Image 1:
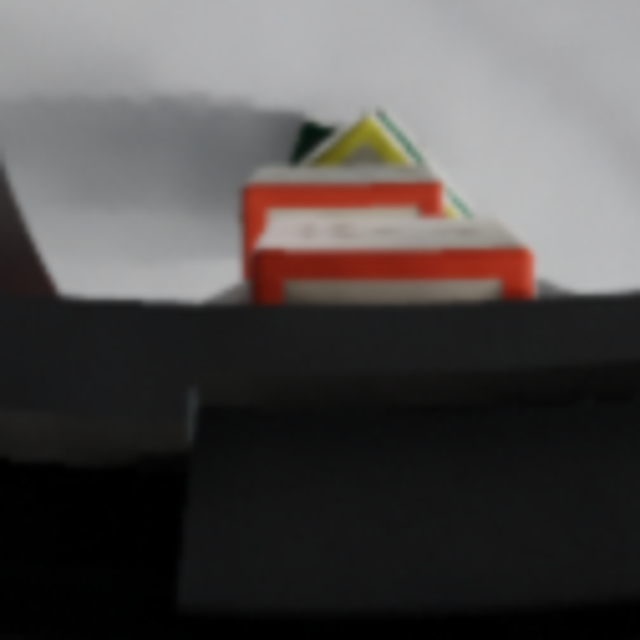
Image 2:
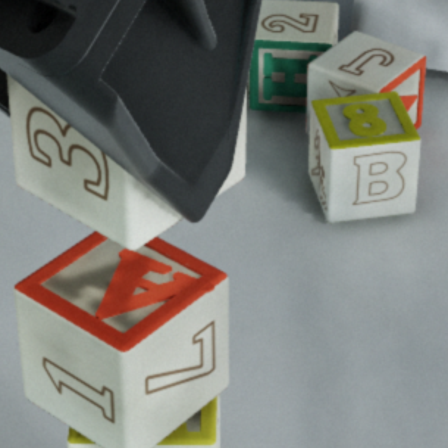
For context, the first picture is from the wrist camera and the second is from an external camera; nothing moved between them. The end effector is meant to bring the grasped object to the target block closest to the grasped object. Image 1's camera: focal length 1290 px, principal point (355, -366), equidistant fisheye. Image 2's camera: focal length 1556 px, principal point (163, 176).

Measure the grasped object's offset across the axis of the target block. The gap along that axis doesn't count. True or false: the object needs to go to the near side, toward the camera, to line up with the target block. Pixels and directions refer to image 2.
False
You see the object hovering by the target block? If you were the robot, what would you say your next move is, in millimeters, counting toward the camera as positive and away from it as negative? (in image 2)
-5 mm
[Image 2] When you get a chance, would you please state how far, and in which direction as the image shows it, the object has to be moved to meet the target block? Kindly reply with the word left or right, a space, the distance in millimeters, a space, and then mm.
left 3 mm
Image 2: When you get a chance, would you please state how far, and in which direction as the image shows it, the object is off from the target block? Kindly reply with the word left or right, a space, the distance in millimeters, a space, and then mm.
right 3 mm
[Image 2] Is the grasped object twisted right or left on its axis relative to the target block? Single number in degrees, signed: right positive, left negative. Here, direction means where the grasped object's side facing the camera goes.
-1
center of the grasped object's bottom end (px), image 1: (385, 328)
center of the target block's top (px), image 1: (344, 281)
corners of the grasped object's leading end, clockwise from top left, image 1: (267, 215), (503, 214), (502, 433), (267, 435)
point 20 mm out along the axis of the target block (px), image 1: (341, 306)
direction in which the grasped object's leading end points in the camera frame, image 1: [0.00, 0.32, 0.95]
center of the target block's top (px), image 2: (121, 278)
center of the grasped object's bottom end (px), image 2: (130, 182)
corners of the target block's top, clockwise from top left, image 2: (9, 284), (118, 212), (232, 273), (124, 353)
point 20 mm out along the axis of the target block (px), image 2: (116, 194)
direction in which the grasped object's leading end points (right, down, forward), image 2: [0.02, 0.81, 0.58]
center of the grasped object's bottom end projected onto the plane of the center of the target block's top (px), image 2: (136, 295)
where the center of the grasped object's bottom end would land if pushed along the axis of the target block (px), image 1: (383, 292)
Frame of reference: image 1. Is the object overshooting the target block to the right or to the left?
right
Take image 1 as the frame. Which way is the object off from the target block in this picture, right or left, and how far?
Right, 6 mm
